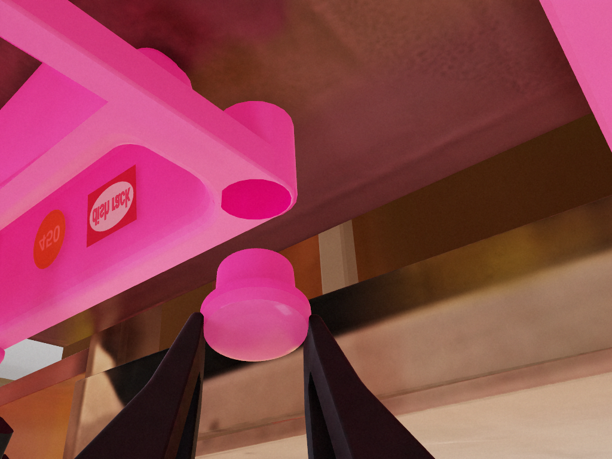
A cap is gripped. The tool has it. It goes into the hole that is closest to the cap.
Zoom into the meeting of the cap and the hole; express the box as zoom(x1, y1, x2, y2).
zoom(40, 100, 360, 420)
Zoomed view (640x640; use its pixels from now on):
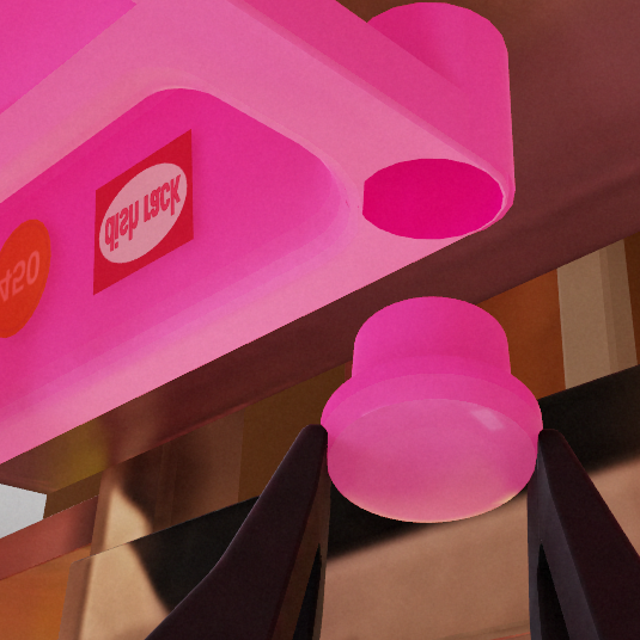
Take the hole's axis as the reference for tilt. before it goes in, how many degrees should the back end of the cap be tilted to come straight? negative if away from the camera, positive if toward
-16°
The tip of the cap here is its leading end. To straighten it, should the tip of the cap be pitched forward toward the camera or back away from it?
The tip should be pitched forward toward the camera.
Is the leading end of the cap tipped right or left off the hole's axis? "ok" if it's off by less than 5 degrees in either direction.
ok
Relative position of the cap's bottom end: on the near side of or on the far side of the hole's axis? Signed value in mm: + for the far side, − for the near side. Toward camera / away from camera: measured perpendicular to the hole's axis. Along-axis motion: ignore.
-7
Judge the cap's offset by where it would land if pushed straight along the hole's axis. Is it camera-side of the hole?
Yes.
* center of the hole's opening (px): x=430, y=200
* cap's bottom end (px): x=431, y=350
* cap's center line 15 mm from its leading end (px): x=432, y=434
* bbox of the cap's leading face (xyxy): [353, 296, 507, 399]
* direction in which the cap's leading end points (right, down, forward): [-0.07, -0.69, 0.72]
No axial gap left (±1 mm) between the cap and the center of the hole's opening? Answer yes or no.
no
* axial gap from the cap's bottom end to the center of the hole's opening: 31 mm
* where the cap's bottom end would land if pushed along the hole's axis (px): x=430, y=175
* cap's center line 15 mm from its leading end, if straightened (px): x=432, y=448
